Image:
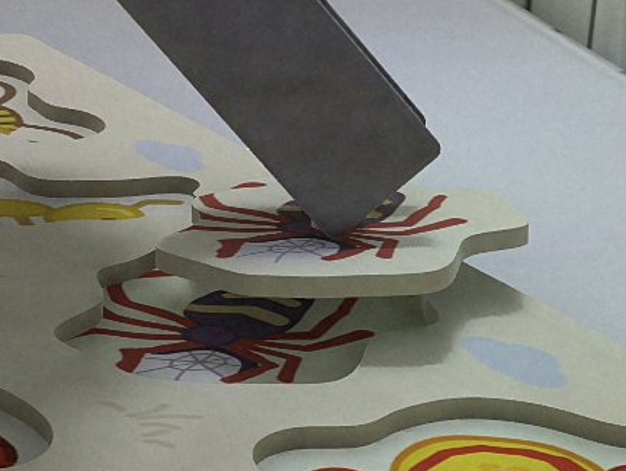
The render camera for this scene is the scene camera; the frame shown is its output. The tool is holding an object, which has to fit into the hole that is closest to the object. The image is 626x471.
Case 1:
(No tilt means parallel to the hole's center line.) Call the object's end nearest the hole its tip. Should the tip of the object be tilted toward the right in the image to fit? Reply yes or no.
no
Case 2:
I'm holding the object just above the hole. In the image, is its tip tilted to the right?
Yes
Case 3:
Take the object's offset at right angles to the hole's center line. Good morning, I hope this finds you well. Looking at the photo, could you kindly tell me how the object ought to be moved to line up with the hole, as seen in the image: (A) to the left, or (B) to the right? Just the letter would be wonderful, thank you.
A
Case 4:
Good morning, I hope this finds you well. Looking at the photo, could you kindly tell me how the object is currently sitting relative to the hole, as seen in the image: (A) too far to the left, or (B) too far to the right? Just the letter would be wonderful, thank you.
B
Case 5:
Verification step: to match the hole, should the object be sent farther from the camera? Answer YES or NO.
NO
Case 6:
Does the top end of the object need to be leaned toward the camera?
Yes
